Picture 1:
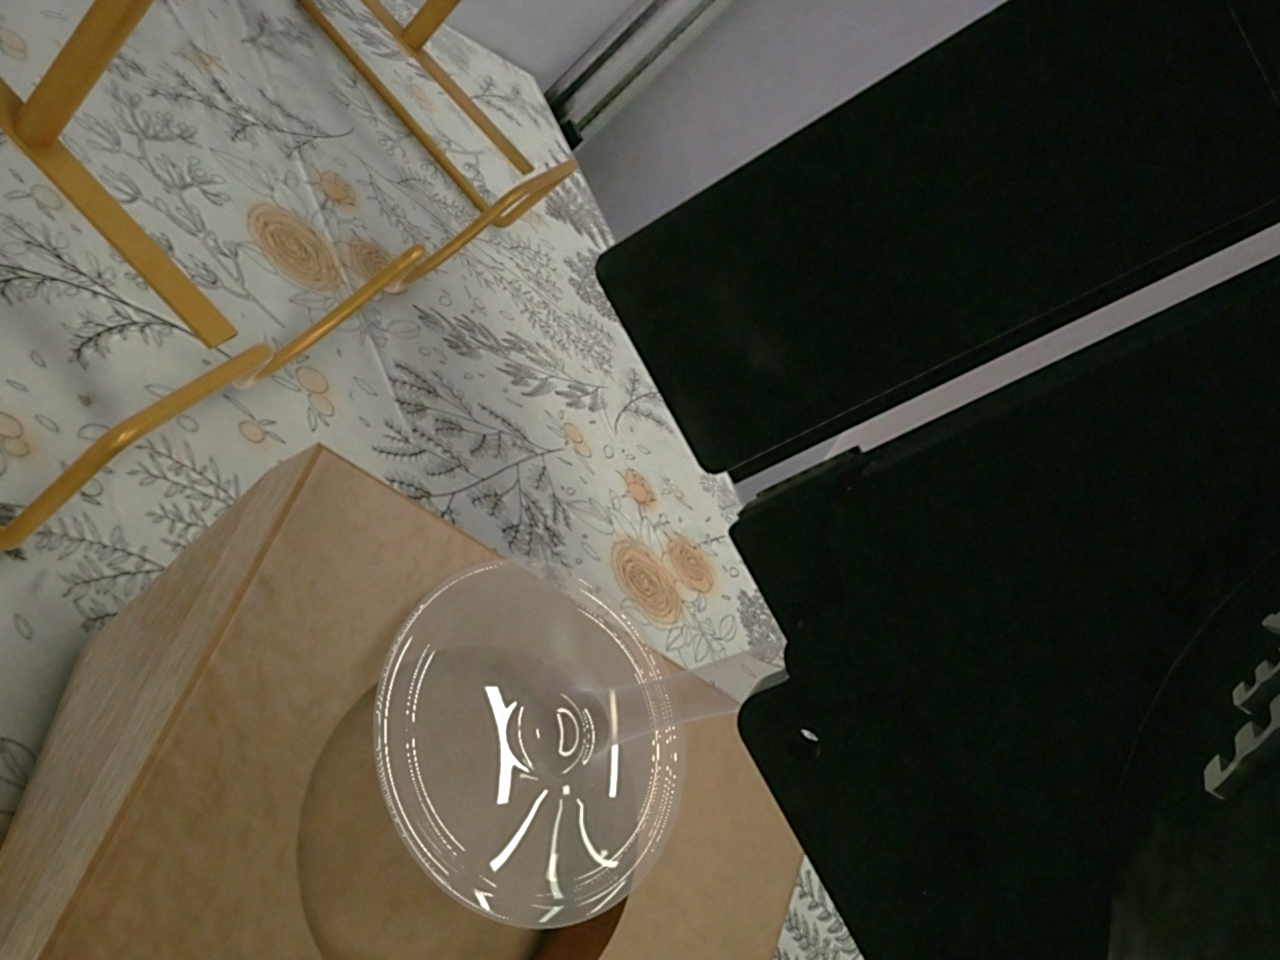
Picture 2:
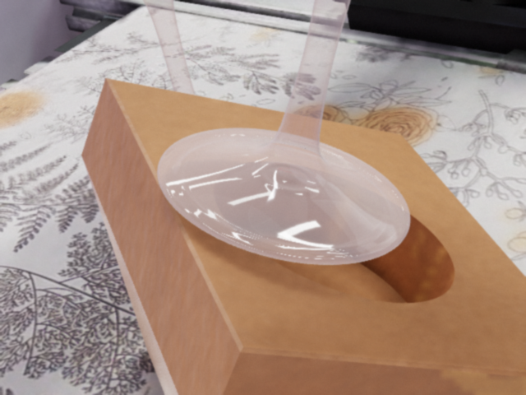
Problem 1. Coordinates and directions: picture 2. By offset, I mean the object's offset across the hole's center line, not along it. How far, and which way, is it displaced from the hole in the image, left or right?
16.5 mm left
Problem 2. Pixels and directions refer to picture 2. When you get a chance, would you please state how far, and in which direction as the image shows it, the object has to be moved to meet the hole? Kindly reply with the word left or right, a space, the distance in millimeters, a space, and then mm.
right 16.5 mm
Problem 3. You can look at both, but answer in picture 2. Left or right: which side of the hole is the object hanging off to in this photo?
left
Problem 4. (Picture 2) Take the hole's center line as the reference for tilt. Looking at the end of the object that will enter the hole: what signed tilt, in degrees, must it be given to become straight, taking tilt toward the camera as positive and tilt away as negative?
4°
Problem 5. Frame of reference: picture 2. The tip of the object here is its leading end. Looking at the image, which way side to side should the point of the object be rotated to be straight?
Left
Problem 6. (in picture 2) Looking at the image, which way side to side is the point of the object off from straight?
Right
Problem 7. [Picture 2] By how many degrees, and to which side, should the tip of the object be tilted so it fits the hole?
7° to the left
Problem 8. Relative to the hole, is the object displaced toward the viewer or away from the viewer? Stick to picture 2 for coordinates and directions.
Toward the viewer
